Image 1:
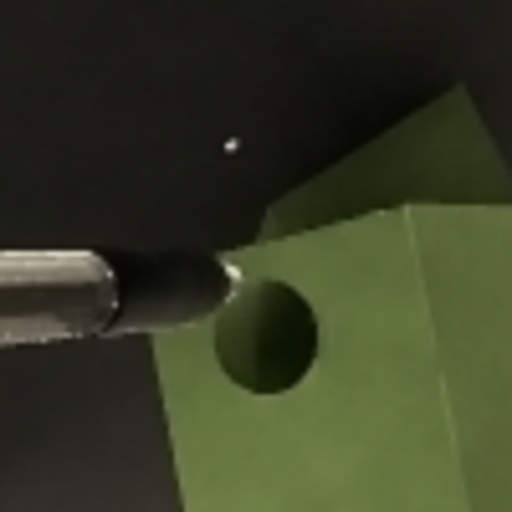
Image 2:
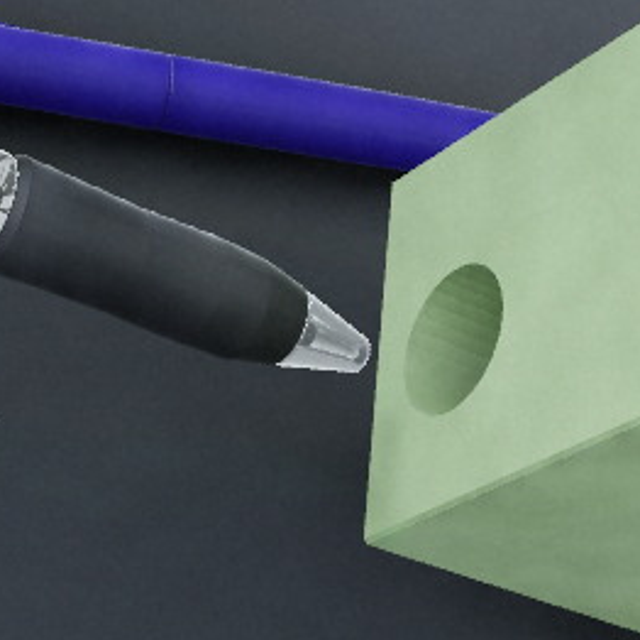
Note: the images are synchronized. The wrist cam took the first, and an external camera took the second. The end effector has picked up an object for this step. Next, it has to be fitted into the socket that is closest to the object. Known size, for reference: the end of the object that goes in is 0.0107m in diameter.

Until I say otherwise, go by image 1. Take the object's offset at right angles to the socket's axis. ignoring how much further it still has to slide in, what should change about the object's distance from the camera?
make it closer
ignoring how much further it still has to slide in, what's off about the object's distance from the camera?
it's too far
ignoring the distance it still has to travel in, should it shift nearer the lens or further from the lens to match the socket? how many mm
nearer the lens, 2 mm
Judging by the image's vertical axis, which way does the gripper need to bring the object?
Down
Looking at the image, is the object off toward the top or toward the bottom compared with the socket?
It's off toward the top of the image.
